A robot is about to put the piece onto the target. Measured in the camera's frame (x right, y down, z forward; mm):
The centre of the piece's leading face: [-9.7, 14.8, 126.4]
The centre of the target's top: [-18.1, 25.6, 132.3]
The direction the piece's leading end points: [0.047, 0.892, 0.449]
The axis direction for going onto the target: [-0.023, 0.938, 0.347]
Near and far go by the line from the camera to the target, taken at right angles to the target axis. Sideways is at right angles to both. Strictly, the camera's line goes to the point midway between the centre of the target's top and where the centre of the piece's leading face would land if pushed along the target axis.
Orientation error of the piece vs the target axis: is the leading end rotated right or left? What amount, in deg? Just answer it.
Right, 5°
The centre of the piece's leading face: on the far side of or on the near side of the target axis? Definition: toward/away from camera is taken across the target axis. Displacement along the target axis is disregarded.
Near side
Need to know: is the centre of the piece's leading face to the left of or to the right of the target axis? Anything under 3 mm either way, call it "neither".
Right
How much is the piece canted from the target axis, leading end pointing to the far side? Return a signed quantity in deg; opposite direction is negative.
6
